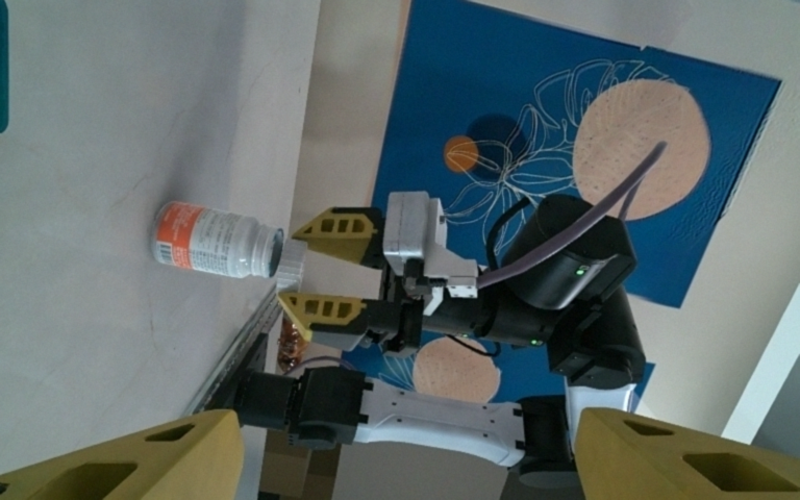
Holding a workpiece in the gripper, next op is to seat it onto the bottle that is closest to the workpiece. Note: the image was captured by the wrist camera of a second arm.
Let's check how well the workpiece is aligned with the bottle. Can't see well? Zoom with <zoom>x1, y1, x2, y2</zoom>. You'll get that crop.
<zoom>210, 170, 350, 310</zoom>
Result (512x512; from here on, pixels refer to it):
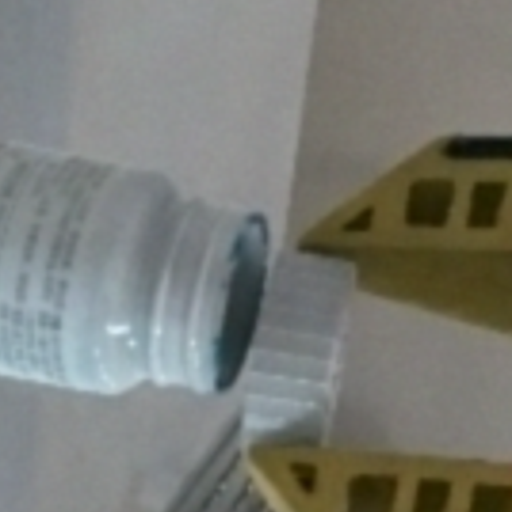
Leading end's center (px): (261, 352)
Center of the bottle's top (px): (244, 302)
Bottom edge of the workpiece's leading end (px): (242, 456)
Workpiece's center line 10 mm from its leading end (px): (312, 360)
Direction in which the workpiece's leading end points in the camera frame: [-0.97, -0.17, -0.16]
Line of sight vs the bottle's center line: 79°
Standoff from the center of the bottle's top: 2.5 mm
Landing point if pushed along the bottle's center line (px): (249, 349)
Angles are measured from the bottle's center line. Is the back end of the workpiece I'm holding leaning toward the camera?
No.
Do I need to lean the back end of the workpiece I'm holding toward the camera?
Yes.
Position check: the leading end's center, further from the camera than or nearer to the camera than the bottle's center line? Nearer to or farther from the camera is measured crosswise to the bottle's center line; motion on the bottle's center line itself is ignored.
Further
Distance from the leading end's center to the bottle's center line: 16.7 mm
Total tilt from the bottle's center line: 6°
